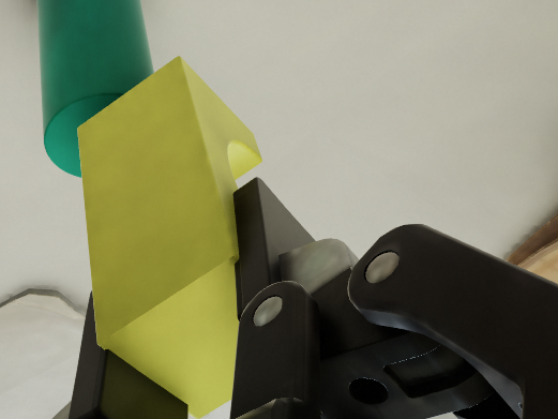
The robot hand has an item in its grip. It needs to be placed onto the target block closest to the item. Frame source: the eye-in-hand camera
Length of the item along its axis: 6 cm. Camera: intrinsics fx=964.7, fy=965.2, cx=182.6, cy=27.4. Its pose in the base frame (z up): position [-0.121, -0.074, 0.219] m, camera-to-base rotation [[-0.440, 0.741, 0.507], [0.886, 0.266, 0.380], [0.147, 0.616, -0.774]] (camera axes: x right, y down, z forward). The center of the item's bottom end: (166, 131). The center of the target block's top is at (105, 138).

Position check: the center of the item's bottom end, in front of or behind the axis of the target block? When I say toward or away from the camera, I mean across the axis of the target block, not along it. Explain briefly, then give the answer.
Leading end at (166, 131), target block at (105, 138)
Gap along the axis ≈ 8.0 mm
Pushed straight on, it lands at (162, 106)
Its miss has a component of 22.7 px toward the viewer
Scale that way ≈ 3.08 px/mm
Offset = 22.7 / 3.08 = 7.4 mm
=> in front
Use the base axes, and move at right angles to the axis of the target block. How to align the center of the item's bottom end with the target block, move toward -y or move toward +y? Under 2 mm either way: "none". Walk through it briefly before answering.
Move to the right ≈ -14.3 mm, along [-0.51, 0.86, 0.00]
Move away from the viewer ≈ 7.4 mm, along [0.86, 0.51, 0.00]
y: -14.3 × 0.86 + 7.4 × 0.51 = -8.5 mm
=> -y
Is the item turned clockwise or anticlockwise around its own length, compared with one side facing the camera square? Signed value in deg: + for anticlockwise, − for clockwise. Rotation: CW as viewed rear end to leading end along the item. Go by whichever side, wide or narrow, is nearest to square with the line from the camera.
27
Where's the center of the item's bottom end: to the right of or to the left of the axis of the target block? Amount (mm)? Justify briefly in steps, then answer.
Leading end at (166, 131), target block at (105, 138)
Gap along the axis ≈ 8.0 mm
Pushed straight on, it lands at (162, 106)
Its miss has a component of 61.4 px to the right
Scale that way ≈ 4.3 px/mm
Offset = 61.4 / 4.3 = 14.3 mm
=> right, 14.3 mm
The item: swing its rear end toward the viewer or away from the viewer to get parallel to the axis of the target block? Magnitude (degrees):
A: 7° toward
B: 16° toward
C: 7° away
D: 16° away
C
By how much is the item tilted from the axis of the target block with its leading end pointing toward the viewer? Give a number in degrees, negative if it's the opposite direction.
-7
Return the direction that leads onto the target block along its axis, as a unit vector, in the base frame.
[0.00, 0.00, -1.00]
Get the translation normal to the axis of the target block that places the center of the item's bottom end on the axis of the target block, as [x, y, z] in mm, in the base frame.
[13.6, -8.5, 0.0]
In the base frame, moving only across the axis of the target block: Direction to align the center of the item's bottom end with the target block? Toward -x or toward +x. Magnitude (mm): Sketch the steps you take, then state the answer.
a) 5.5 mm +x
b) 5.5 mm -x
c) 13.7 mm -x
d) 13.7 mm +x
Move to the right ≈ -14.3 mm, along [-0.51, 0.86, 0.00]
Move away from the viewer ≈ 7.4 mm, along [0.86, 0.51, 0.00]
x: -14.3 × -0.51 + 7.4 × 0.86 = 13.7 mm
=> d
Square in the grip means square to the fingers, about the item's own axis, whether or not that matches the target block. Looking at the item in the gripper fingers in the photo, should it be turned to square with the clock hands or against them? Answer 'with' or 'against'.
against
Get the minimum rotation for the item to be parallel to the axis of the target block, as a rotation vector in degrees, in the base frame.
[-3, 7, 0]
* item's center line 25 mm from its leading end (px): (183, 205)
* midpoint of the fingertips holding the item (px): (208, 270)
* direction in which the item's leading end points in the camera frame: [-0.15, -0.51, 0.85]
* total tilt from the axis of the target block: 7°
